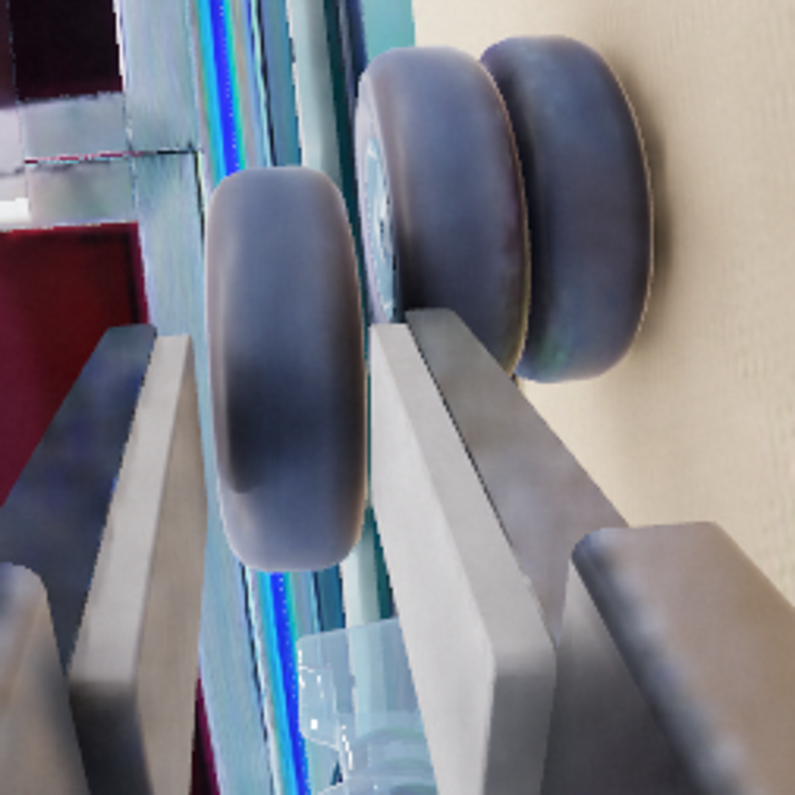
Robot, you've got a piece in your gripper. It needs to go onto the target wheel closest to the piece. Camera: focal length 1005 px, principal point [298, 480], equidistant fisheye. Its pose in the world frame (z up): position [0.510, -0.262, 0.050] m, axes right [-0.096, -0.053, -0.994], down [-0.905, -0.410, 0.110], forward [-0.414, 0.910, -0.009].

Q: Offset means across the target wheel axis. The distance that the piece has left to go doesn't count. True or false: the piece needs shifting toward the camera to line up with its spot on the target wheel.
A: False

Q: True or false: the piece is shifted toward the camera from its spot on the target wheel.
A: True

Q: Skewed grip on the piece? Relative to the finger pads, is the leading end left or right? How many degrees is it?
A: right, 90°

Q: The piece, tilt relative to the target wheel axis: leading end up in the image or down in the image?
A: down

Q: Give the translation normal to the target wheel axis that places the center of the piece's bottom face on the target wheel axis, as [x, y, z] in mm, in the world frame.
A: [12.0, 16.0, 0.0]

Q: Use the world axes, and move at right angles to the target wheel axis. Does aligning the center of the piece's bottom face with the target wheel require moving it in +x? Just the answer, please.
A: yes

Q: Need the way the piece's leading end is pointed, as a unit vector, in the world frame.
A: [-0.06, -0.01, -1.00]

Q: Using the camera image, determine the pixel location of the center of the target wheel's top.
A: [374, 228]

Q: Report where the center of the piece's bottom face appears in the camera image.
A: [350, 366]

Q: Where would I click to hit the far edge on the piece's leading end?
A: [337, 356]

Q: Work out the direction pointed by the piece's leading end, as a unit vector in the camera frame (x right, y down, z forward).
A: [1.00, -0.06, 0.03]

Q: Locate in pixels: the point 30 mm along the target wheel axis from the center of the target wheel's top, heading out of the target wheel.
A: [127, 255]

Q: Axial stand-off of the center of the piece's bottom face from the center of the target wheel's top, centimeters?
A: 0.55 cm

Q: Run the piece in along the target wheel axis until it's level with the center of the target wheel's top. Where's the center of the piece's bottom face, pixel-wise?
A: [400, 361]
